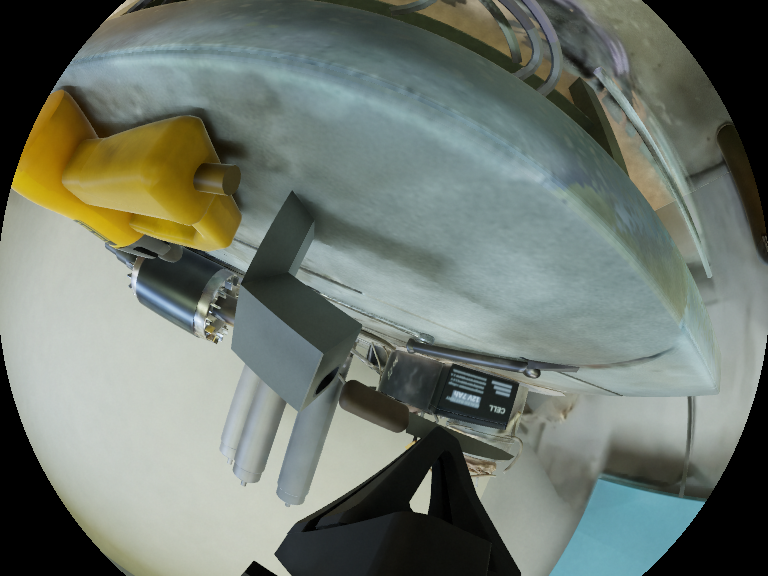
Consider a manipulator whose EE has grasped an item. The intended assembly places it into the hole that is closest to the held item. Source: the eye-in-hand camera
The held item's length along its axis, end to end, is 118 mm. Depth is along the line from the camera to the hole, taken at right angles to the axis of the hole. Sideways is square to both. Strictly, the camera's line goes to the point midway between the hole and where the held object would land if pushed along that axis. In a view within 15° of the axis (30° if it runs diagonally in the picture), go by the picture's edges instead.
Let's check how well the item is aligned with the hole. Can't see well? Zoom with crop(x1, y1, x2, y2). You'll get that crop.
crop(290, 350, 440, 500)
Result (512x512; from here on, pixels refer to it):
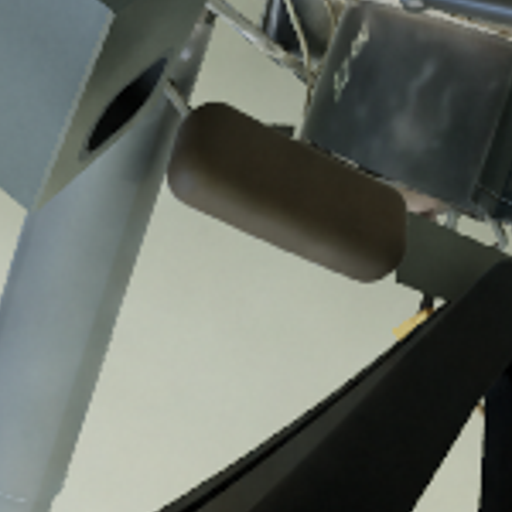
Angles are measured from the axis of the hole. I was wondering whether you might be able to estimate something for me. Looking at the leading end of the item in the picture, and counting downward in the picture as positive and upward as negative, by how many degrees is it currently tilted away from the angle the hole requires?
+9°
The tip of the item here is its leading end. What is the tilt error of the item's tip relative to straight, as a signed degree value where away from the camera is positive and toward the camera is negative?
-22°
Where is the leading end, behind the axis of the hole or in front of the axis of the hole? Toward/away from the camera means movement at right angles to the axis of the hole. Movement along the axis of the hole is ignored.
In front
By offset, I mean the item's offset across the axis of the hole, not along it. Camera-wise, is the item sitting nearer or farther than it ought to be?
nearer
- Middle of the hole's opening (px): [127, 104]
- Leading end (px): [178, 139]
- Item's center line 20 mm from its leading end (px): [315, 206]
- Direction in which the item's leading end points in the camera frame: [-0.83, -0.53, -0.18]
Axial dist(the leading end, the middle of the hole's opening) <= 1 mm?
No
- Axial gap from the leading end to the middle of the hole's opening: 8.4 mm
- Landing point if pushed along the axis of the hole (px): [124, 99]
